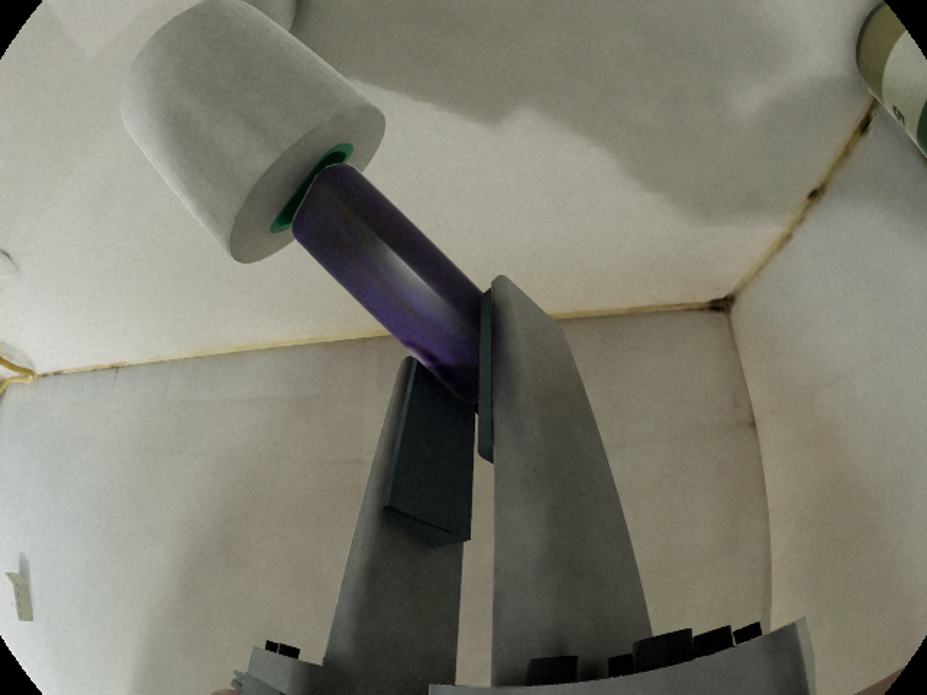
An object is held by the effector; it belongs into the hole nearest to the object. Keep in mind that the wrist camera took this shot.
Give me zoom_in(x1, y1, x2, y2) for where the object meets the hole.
zoom_in(150, 80, 550, 480)
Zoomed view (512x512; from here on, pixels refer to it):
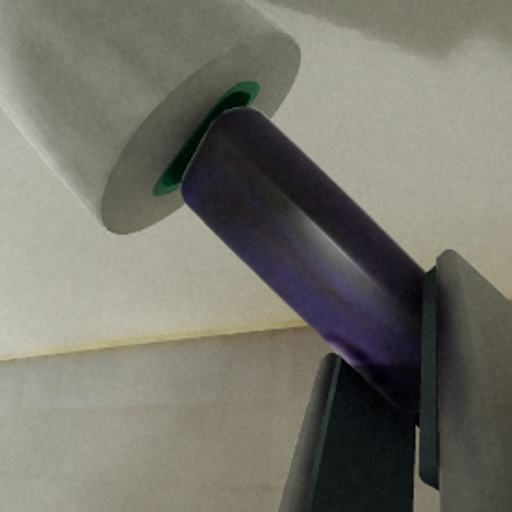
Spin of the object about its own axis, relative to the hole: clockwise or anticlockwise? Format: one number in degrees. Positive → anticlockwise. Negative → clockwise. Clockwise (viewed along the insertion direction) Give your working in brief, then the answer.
Across its leading end, its midline runs from (186, 180) to (229, 103)
Matched to the hole, that would run from (176, 184) to (239, 102)
So it's rolled about 18° anticlockwise
So: +18
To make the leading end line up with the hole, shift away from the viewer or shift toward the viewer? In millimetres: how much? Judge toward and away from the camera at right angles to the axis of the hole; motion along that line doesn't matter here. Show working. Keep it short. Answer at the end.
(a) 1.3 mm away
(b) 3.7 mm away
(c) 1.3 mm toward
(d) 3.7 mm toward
Leading end at (206, 144), hole at (205, 139)
Gap along the axis ≈ 2.2 mm
Pushed straight in, it lands at (198, 136)
Its miss has a component of 6.8 px toward the viewer
Scale that way ≈ 1.82 px/mm
Offset = 6.8 / 1.82 = 3.7 mm
So: b
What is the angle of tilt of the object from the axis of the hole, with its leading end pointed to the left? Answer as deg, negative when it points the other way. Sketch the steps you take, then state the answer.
Leading end at (206, 144)
50 mm back along its center line: (395, 330)
If it were straight, that would be at (393, 331)
The difference has a component of 2.8 px to the right
At about 5.4 px/mm, that's 2.8 / 5.4 = 0.5 mm
Its rear end leans asin(0.5 / 50) = 1° that way, so its leading end points to the left
So: +1
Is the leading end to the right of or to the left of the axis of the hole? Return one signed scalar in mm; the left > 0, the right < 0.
+0.4
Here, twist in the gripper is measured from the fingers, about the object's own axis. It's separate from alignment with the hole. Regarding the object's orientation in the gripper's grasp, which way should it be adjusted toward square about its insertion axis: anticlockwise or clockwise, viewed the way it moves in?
Clockwise
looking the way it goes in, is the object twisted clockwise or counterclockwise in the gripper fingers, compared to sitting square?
counterclockwise
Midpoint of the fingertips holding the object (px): (421, 343)
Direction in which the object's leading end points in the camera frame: [-0.70, -0.69, -0.20]
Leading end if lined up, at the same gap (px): (212, 147)
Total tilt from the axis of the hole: 1°
